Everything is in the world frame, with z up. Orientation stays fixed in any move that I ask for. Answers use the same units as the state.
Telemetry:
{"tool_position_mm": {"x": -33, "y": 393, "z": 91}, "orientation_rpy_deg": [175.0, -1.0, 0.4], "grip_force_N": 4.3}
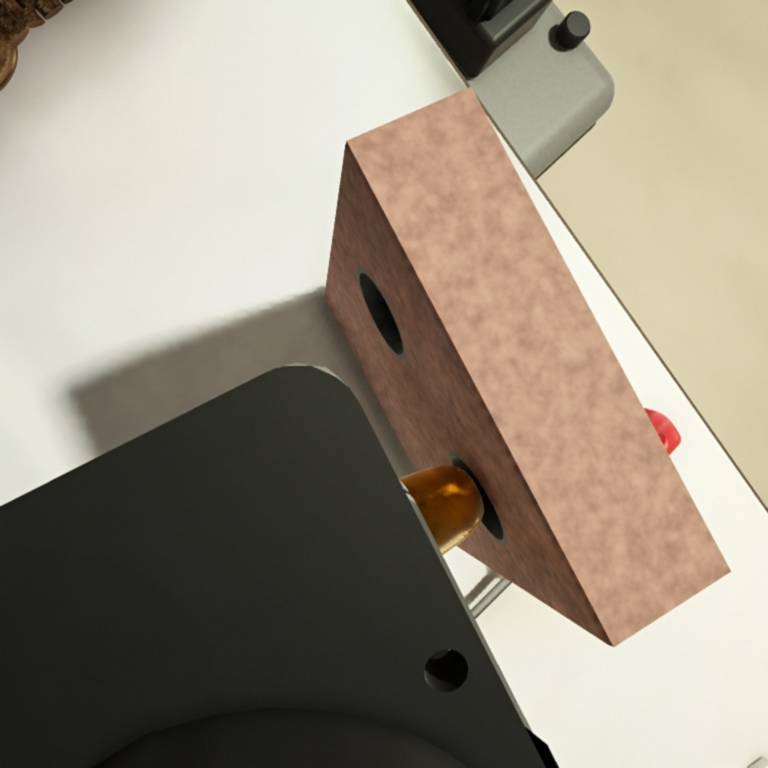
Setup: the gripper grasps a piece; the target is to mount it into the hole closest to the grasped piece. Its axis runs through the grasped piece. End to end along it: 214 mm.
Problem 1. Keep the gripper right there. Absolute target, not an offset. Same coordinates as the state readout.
{"x": -33, "y": 393, "z": 91}
